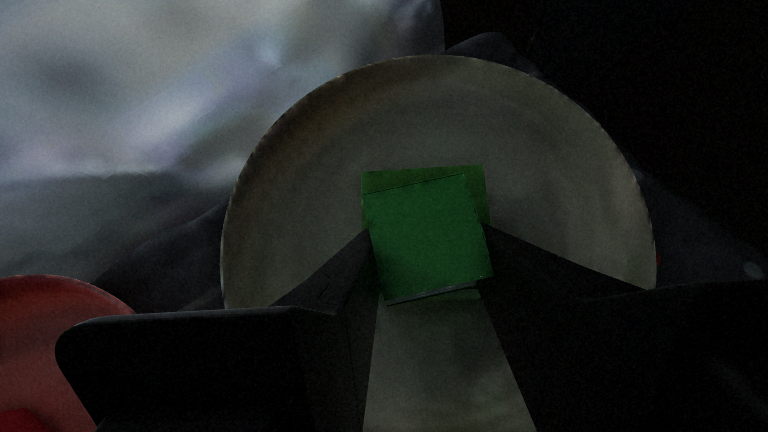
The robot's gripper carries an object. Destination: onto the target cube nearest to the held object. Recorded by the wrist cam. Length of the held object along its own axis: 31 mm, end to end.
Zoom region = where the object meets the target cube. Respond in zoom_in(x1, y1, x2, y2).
zoom_in(280, 100, 600, 420)
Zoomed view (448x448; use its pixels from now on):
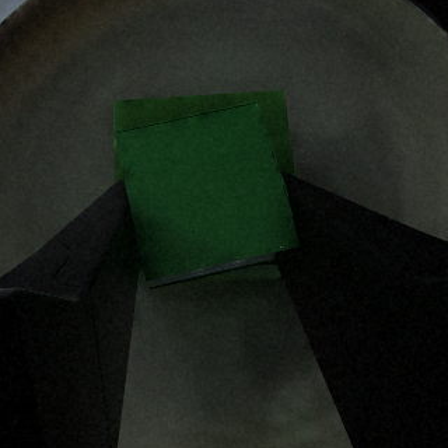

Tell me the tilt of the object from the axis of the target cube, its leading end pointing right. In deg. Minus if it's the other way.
-4

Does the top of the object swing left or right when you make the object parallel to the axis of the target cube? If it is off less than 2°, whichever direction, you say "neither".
Left

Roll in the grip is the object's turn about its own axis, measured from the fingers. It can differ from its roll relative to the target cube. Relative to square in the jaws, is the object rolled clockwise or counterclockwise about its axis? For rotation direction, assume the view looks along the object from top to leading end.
Counterclockwise

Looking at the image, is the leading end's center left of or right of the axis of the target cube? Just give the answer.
Left

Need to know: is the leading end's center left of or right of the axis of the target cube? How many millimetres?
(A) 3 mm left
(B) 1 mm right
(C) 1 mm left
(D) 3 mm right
A

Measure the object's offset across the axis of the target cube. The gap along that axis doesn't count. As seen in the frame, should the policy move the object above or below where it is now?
Above

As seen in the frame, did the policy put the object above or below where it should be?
Below

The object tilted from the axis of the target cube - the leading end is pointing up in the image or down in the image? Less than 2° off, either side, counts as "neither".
neither

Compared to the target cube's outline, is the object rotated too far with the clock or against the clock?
against

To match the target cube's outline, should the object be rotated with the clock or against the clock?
with

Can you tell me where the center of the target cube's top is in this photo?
(203, 175)

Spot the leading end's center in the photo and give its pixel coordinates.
(195, 216)

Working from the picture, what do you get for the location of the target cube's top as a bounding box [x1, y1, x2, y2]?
[113, 88, 307, 270]

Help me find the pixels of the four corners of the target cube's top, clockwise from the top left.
(113, 99), (284, 88), (307, 263), (113, 270)

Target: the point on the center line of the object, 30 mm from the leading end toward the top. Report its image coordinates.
(205, 186)

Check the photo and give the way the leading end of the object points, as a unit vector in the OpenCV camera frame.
[0.03, 0.31, 0.95]

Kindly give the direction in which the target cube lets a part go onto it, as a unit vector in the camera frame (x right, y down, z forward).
[0.10, 0.32, 0.94]

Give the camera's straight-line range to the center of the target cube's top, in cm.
13.1 cm

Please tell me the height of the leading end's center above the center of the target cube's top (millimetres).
4 mm

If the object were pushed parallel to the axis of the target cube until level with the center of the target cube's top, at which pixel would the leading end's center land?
(195, 219)

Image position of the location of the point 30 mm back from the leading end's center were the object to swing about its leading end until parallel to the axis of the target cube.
(194, 184)

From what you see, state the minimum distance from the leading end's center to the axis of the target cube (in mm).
12 mm
